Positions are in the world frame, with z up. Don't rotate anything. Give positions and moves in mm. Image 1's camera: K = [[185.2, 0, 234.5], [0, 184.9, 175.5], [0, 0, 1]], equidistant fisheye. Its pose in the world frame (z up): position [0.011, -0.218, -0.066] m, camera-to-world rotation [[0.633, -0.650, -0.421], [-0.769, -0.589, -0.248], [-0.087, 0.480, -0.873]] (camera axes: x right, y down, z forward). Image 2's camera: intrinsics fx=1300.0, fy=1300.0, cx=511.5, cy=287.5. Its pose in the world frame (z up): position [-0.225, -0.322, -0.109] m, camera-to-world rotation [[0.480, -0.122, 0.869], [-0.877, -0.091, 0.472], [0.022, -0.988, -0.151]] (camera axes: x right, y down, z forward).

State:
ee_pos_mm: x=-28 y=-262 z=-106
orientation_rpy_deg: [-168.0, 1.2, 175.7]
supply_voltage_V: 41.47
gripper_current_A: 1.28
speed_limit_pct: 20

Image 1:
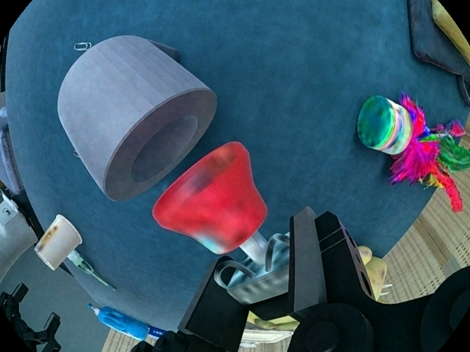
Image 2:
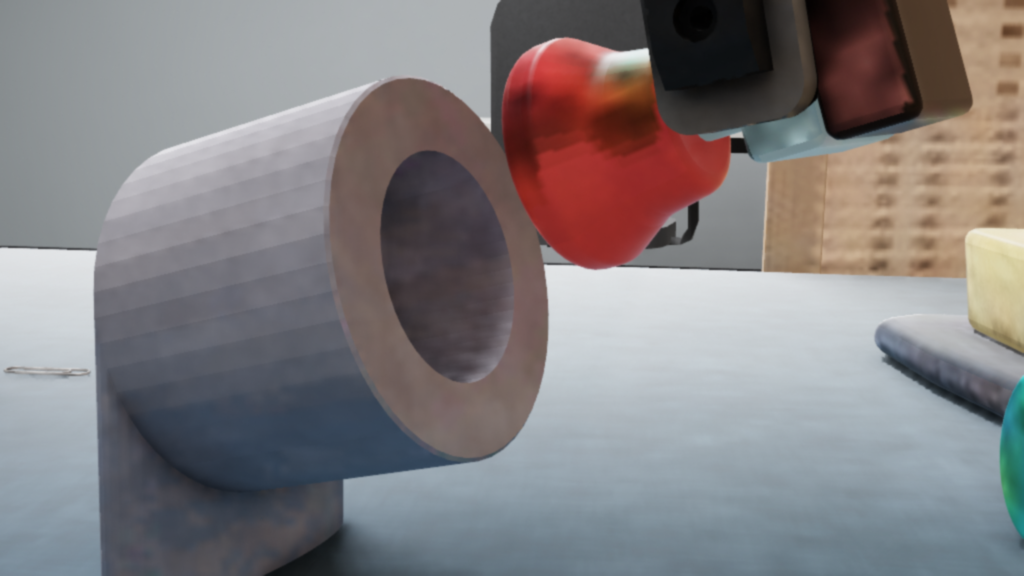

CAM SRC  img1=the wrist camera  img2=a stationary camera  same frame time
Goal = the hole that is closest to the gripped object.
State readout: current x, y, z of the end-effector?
x=-28 y=-262 z=-106
